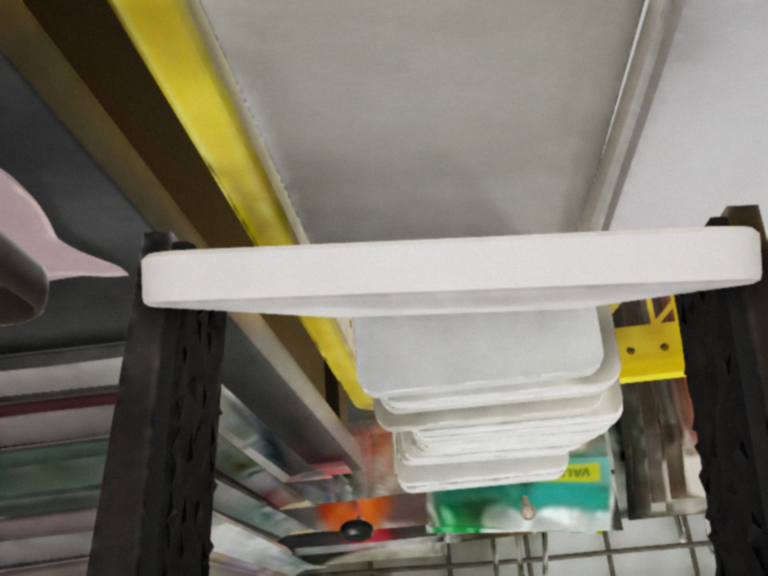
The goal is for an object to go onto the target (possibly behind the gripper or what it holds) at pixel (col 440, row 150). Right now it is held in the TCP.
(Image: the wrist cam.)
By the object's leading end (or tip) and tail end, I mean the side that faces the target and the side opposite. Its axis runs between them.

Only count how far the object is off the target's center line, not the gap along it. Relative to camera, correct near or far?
Near

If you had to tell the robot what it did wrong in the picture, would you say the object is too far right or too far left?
I'd say it's too far left.

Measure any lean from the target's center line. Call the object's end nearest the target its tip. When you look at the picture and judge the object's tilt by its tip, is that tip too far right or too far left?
The tip is too far right.

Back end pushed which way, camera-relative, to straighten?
Toward the camera.

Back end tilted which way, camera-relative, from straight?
Away from the camera.
